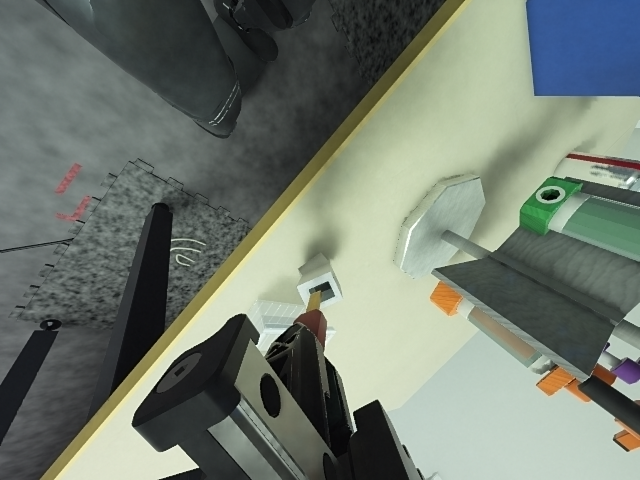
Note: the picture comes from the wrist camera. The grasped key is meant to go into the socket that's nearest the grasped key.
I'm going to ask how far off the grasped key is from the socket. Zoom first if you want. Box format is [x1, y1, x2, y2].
[270, 260, 370, 360]
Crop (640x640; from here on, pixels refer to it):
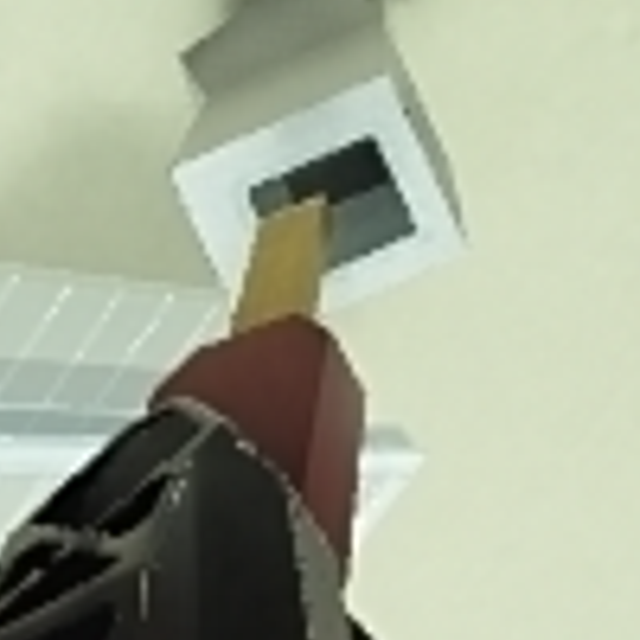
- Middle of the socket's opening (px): (331, 211)
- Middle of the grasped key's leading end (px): (297, 210)
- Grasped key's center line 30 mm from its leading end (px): (262, 372)
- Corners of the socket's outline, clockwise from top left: (244, 189), (373, 132), (419, 232), (290, 289)
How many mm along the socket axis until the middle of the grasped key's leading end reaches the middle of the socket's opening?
Hard to tell from this far: about 5 to 24 mm. A closer look would help.
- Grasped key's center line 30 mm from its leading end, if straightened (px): (281, 301)
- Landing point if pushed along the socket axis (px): (301, 188)
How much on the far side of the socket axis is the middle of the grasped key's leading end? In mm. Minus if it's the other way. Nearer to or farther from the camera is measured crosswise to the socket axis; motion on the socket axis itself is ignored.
-2.3
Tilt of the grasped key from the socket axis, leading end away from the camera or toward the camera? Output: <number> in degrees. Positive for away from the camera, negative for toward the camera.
-15
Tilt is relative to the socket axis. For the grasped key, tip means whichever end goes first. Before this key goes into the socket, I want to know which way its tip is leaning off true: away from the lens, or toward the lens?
Toward the lens
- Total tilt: 15°
